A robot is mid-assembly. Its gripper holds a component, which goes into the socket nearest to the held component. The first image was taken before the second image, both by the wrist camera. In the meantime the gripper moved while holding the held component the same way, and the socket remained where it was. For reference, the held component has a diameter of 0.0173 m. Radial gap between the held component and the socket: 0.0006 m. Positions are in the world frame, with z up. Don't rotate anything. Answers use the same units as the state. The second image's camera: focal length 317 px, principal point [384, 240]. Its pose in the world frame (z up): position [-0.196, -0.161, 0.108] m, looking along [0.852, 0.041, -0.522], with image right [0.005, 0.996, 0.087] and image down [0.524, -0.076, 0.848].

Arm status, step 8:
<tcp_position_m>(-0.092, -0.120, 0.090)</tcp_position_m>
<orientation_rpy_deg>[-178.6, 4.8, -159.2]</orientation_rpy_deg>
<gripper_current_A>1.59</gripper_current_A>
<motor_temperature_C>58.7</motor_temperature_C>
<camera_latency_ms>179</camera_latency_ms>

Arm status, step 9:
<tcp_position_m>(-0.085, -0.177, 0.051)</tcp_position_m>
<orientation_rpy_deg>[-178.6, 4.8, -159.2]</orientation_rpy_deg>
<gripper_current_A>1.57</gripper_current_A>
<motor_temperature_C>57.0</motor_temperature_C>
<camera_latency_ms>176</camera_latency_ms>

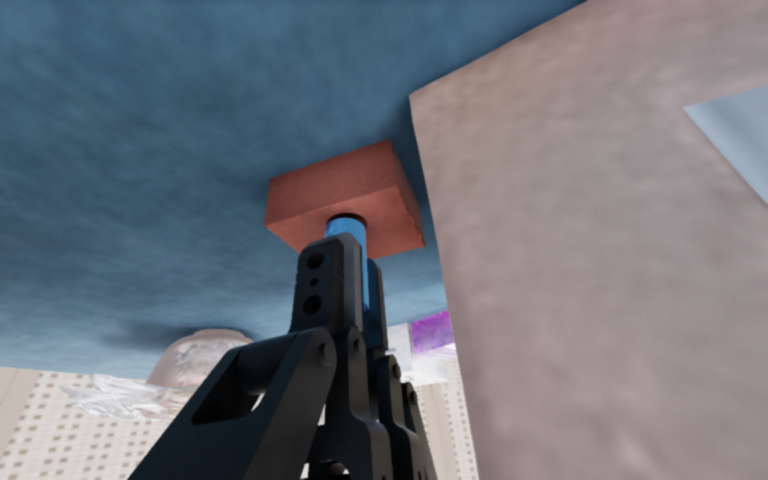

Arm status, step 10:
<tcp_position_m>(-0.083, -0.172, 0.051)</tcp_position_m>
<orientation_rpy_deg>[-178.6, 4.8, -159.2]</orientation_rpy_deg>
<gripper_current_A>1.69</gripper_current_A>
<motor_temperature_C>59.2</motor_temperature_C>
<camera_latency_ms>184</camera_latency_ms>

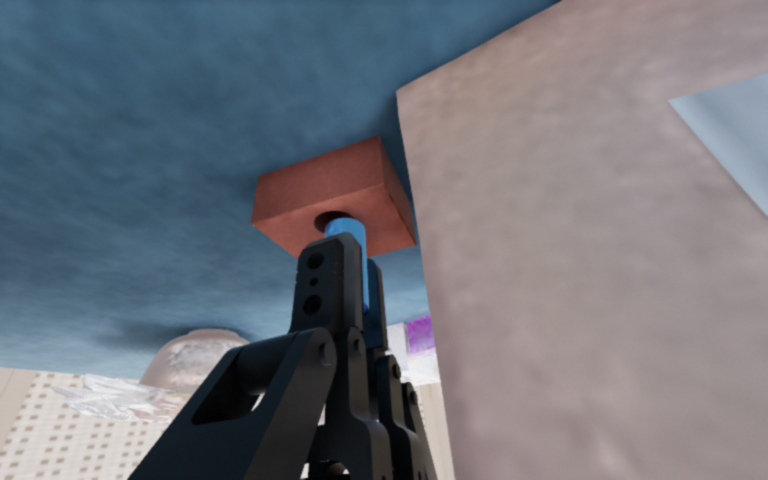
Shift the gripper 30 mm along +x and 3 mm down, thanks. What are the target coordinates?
(-0.053, -0.172, 0.048)
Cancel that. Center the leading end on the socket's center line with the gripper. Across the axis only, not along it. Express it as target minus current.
(-0.001, -0.004, 0.000)
